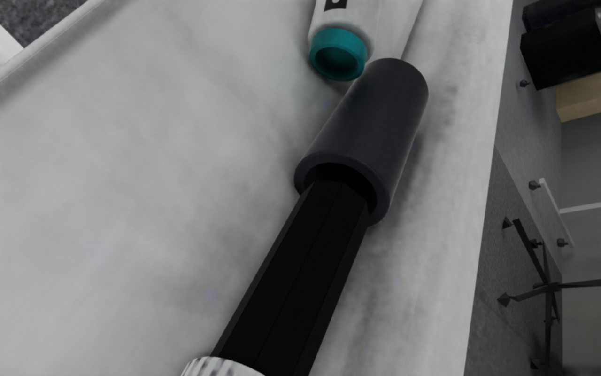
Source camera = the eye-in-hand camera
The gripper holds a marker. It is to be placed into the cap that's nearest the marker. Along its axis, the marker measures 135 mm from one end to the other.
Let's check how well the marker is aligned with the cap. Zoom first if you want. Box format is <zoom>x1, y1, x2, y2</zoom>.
<zoom>190, 86, 480, 376</zoom>
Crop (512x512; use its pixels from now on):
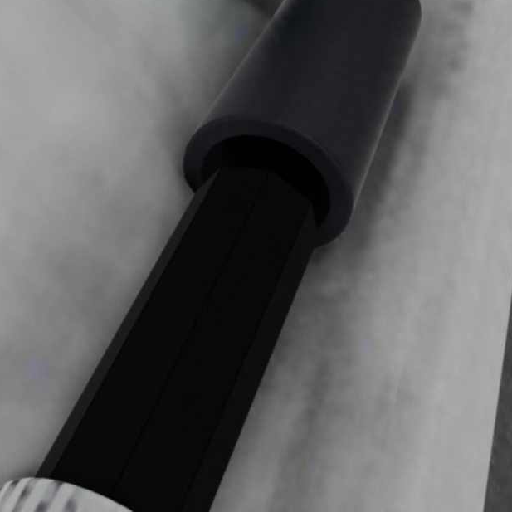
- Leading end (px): (256, 214)
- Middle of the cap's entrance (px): (265, 187)
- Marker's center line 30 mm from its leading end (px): (141, 452)
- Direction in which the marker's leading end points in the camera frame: [0.37, -0.63, 0.68]
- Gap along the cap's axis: 5.8 mm
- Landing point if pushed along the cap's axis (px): (273, 180)

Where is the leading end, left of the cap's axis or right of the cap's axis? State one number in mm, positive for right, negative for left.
0.5

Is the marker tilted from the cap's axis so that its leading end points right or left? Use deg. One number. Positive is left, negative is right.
1

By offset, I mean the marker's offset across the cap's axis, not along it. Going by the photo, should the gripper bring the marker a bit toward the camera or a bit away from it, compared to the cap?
A bit away from the camera, 1.6 mm.

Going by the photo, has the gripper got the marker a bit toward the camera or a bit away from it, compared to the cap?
A bit toward the camera, 1.6 mm.

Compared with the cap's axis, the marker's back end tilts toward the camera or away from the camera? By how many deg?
0°
